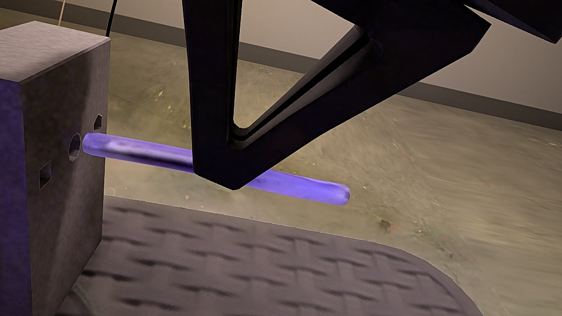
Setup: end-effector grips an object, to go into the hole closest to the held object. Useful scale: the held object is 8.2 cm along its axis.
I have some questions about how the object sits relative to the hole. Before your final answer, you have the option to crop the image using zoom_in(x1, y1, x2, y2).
zoom_in(40, 60, 200, 220)
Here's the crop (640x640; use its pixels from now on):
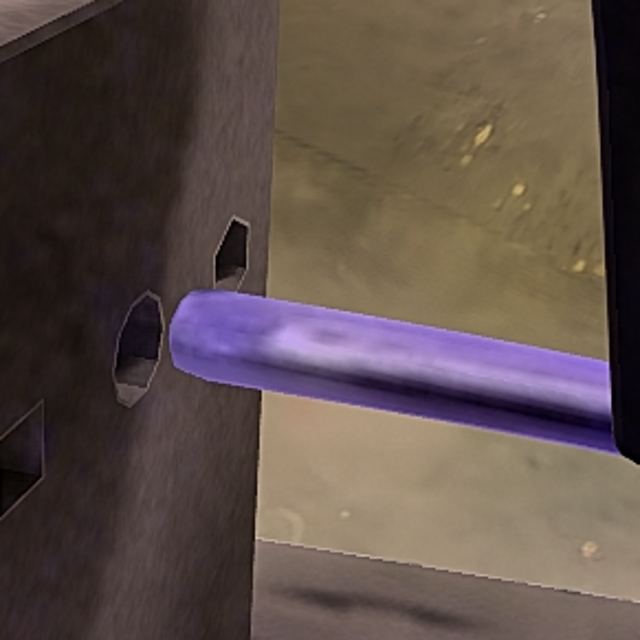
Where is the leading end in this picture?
(176, 327)
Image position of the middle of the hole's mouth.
(139, 348)
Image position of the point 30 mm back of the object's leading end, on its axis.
(578, 410)
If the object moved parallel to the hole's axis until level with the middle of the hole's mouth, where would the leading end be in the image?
(136, 320)
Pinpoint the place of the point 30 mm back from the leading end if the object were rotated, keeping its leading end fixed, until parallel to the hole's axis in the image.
(579, 407)
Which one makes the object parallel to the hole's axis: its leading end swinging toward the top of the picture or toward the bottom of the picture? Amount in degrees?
0°
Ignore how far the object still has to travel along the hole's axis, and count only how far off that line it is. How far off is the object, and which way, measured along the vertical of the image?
2 mm toward the top
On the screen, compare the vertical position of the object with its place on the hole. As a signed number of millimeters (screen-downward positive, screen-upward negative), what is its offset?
-2 mm
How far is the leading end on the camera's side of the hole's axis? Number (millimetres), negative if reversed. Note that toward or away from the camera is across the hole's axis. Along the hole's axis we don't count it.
2
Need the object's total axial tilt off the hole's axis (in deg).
1°
